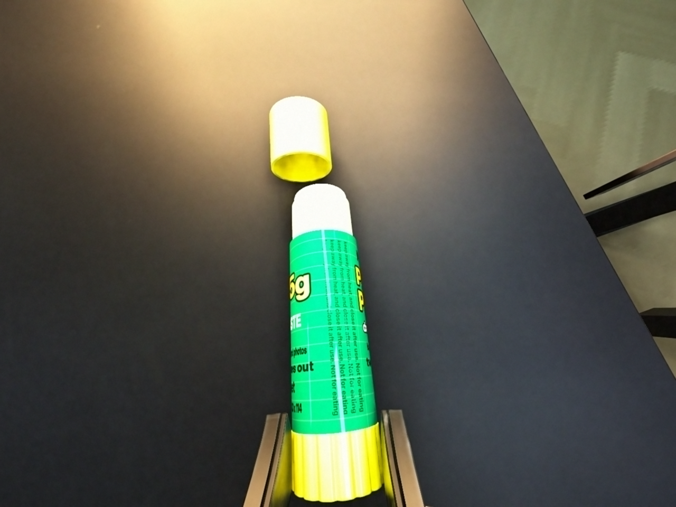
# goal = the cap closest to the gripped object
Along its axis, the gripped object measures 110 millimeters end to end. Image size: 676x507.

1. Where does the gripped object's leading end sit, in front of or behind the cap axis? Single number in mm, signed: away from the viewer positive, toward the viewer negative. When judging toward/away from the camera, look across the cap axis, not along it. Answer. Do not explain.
-2.8
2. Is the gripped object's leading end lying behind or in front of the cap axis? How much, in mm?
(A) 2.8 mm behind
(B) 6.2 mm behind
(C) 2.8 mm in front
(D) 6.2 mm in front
C
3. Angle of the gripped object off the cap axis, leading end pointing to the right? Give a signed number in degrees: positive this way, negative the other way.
0.7
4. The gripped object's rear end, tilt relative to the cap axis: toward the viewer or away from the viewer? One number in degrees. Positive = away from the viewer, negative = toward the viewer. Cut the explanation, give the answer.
-11.9
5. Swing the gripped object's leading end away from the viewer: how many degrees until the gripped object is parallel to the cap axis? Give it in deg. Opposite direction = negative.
-11.9
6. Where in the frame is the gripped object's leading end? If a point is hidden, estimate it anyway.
(320, 199)
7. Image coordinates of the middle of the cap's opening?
(301, 168)
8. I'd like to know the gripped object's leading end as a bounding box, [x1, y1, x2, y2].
[294, 182, 346, 212]
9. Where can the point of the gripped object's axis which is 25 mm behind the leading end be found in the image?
(323, 246)
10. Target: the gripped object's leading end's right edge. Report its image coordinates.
(345, 198)
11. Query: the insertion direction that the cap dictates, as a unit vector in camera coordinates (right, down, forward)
[-0.08, -0.98, 0.20]
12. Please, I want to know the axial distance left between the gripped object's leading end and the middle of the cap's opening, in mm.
17.8 mm
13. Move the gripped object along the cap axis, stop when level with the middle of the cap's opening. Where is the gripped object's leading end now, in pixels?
(317, 165)
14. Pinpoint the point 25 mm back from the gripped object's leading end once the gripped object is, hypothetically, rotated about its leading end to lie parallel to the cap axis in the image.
(323, 249)
